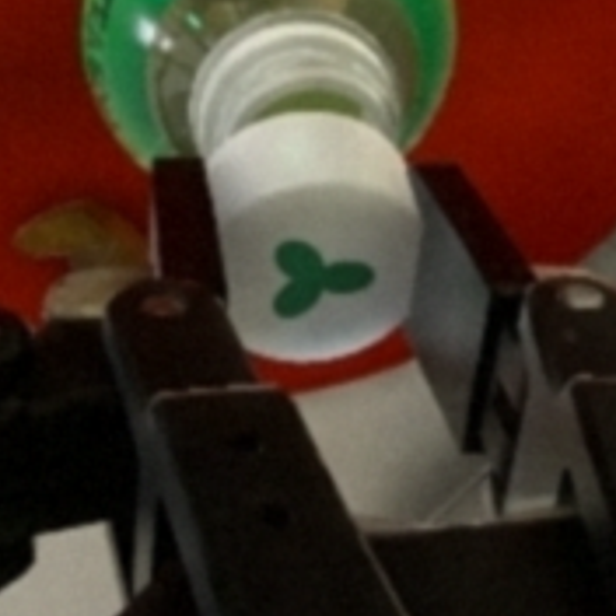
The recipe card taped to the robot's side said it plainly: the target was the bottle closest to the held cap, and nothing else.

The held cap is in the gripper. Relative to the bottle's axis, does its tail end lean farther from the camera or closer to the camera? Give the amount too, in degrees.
11° farther

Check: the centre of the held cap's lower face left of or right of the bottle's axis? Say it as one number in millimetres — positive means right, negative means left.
-3.2

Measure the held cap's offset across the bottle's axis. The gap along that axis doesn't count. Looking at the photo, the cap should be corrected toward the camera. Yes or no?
Yes

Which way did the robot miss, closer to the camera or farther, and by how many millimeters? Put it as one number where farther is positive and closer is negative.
+1.9 mm
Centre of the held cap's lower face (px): (300, 202)
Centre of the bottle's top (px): (311, 160)
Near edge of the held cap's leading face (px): (271, 113)
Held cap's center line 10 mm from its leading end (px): (309, 248)
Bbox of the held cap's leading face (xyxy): [188, 107, 409, 288]
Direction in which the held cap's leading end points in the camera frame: [-0.01, -0.53, 0.85]
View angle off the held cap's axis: 37°
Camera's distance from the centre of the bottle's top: 18.5 cm
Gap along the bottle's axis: 7.8 mm
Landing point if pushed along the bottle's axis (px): (293, 178)
